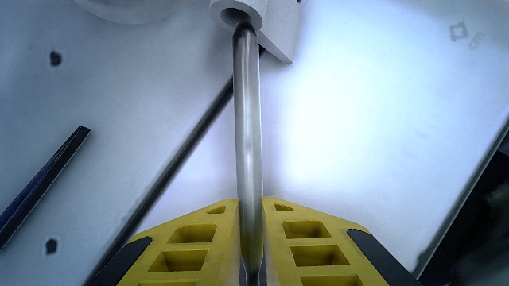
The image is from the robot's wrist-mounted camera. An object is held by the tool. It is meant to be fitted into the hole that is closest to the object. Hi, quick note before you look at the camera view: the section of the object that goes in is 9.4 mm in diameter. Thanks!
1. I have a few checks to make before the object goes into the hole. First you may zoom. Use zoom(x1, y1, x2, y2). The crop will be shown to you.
zoom(170, 0, 300, 130)
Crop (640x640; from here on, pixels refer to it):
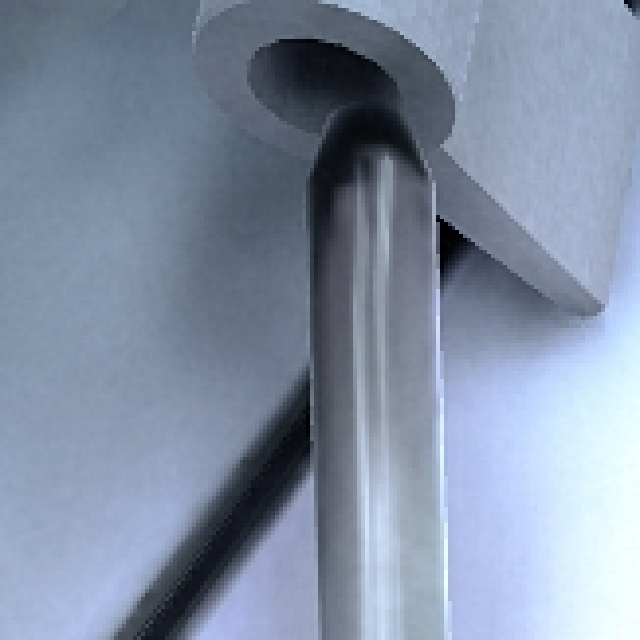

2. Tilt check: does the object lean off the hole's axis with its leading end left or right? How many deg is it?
14° left

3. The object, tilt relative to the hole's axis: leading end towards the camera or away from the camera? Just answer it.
Towards
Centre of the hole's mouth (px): [325, 91]
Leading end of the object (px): [367, 120]
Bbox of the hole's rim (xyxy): [246, 38, 403, 139]
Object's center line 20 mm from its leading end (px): [376, 393]
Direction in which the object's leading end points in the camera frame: [-0.03, -1.00, -0.02]
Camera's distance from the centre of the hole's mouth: 10.3 cm
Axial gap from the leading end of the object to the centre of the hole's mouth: 1.5 mm
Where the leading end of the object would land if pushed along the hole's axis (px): [371, 101]
